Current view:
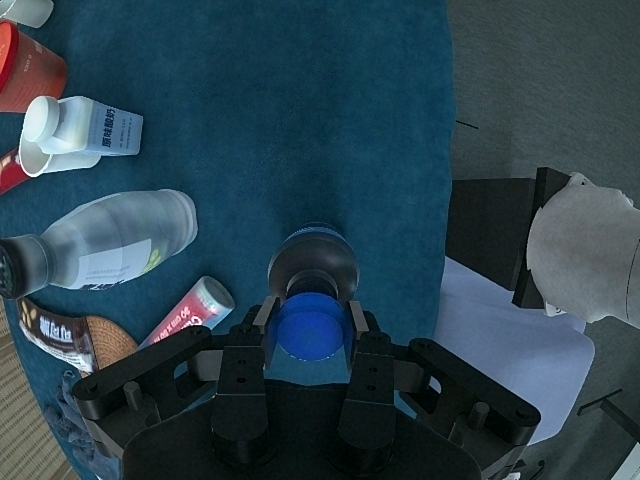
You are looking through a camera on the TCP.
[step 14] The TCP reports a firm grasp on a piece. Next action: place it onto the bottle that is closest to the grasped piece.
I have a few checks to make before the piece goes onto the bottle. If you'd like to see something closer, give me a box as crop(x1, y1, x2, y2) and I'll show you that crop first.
crop(260, 250, 380, 370)
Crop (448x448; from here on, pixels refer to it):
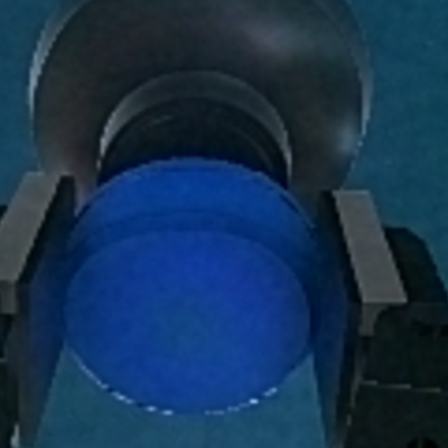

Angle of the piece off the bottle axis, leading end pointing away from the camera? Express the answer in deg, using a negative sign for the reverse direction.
-7.3

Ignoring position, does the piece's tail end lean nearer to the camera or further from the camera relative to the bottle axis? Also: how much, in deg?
Further, 7.3°

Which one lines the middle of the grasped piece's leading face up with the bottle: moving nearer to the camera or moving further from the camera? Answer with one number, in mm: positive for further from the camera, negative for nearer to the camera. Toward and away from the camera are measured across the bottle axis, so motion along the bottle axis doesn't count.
-6.8

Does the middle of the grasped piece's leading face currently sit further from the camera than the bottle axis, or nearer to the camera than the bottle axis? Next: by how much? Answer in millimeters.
Further, 6.8 mm

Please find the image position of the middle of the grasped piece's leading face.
(192, 261)

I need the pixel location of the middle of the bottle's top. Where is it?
(193, 194)

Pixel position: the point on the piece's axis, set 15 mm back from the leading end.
(189, 324)

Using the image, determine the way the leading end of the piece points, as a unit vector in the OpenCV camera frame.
[0.00, -0.29, 0.96]

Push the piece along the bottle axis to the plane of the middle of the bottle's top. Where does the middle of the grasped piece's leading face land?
(192, 238)

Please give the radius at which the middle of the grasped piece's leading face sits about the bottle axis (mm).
6.8 mm
